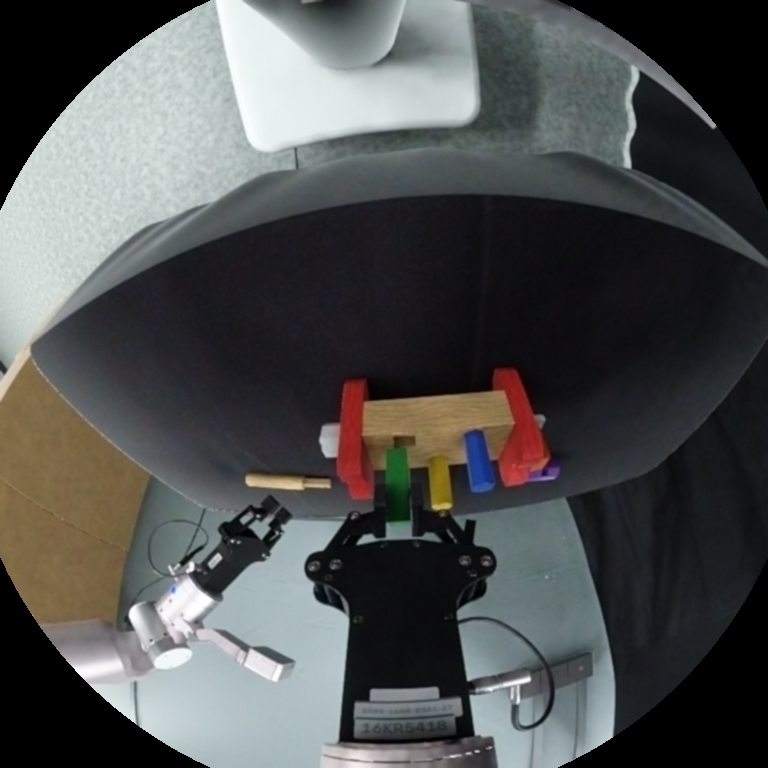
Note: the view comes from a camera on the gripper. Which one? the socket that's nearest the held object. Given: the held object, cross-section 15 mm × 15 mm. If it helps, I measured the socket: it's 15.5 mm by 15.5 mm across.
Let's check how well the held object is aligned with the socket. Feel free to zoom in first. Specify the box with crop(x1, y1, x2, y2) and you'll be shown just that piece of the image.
crop(320, 390, 450, 520)
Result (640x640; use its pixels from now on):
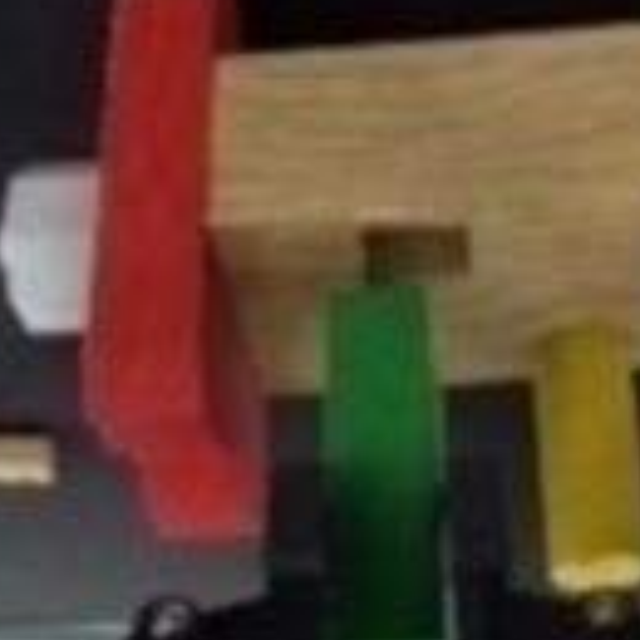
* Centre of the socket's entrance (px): (417, 255)
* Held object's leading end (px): (381, 304)
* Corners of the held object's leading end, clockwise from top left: (321, 286), (425, 276), (437, 321), (340, 331)
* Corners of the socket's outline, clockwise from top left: (359, 231), (469, 224), (472, 276), (368, 284)
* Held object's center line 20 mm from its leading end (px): (385, 429)
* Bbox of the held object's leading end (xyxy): [321, 276, 437, 331]
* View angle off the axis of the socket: 60°
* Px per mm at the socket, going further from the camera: 3.4
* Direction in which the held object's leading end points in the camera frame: [-0.01, -0.76, 0.65]
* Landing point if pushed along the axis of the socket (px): (380, 279)

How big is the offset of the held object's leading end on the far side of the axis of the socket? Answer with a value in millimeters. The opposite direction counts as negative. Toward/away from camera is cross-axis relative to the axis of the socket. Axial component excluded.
6.7

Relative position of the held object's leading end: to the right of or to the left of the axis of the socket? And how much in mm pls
5.6 mm left

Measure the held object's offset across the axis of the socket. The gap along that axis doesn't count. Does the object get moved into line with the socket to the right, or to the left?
right

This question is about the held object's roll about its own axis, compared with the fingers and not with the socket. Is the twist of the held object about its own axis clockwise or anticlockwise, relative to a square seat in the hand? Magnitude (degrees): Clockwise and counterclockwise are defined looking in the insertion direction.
9° anticlockwise
